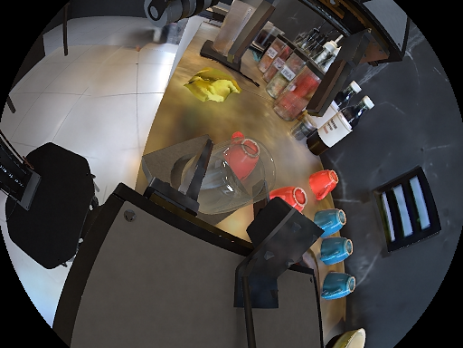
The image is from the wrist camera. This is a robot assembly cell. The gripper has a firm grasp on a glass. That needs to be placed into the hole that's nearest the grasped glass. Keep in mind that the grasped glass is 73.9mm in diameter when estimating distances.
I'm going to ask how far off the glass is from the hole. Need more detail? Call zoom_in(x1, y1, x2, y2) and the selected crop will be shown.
zoom_in(130, 80, 290, 240)
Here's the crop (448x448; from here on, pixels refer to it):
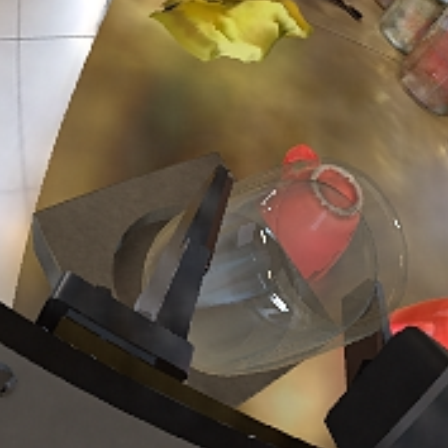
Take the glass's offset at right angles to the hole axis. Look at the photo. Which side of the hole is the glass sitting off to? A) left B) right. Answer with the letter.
B
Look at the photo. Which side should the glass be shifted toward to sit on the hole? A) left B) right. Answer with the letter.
A
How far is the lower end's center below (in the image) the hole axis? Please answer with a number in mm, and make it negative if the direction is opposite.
9.7
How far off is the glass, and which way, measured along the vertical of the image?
9.7 mm toward the bottom
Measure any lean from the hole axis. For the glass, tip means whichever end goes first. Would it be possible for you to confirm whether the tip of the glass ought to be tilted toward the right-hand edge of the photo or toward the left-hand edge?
It ought to be tilted toward the right-hand edge.
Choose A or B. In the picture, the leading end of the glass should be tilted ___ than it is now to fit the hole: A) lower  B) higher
A
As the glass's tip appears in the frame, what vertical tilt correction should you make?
Tip tilted down
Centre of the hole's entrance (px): (194, 275)
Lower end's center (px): (225, 288)
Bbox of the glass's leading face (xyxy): [142, 206, 296, 374]
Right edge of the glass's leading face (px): (296, 305)
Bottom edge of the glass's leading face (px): (212, 374)
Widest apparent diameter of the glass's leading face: 171 px
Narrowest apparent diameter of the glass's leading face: 152 px
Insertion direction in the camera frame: [-0.43, 0.44, 0.79]
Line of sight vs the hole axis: 30°
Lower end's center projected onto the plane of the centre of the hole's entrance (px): (216, 299)
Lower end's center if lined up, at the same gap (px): (202, 263)
